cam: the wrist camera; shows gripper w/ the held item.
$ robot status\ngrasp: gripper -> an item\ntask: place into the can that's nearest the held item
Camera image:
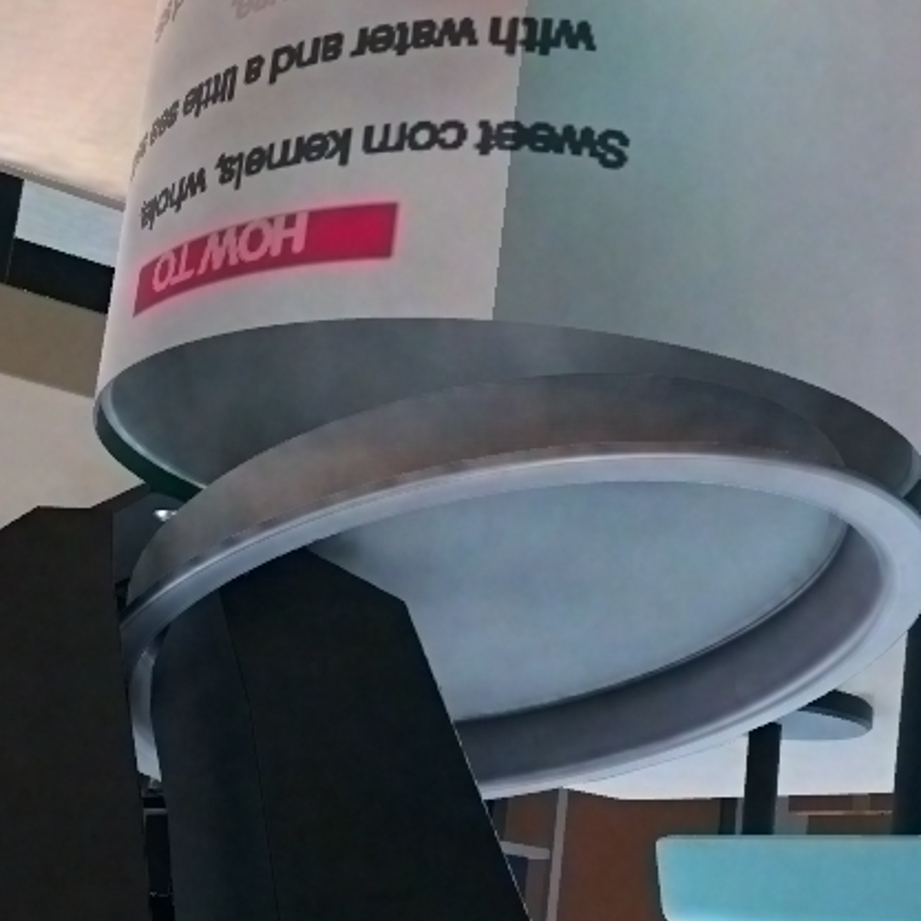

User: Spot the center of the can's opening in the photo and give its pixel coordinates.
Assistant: (492, 455)

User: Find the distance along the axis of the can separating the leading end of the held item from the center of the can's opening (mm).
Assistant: 10 mm

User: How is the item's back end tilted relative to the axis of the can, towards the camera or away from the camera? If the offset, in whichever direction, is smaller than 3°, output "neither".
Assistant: Towards

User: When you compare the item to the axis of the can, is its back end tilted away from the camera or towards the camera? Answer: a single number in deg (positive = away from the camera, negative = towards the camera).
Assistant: -12

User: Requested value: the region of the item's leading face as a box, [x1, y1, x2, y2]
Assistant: [125, 371, 845, 708]

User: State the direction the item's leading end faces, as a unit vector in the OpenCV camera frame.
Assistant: [-0.09, -0.90, 0.42]

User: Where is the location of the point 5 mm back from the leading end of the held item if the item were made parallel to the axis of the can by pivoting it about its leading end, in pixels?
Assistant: (469, 632)

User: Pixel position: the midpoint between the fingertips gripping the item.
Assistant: (129, 580)

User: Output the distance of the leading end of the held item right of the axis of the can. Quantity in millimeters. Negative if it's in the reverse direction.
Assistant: 0

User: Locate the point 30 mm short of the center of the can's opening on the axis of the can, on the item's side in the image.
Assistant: (452, 822)

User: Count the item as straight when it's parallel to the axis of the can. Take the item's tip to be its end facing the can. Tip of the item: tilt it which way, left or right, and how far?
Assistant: 15° to the right

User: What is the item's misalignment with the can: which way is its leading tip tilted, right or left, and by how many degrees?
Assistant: Left, 15 degrees

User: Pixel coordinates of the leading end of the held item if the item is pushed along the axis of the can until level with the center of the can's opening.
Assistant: (488, 455)

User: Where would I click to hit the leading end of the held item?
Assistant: (475, 572)

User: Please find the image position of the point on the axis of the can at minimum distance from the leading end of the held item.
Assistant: (480, 572)
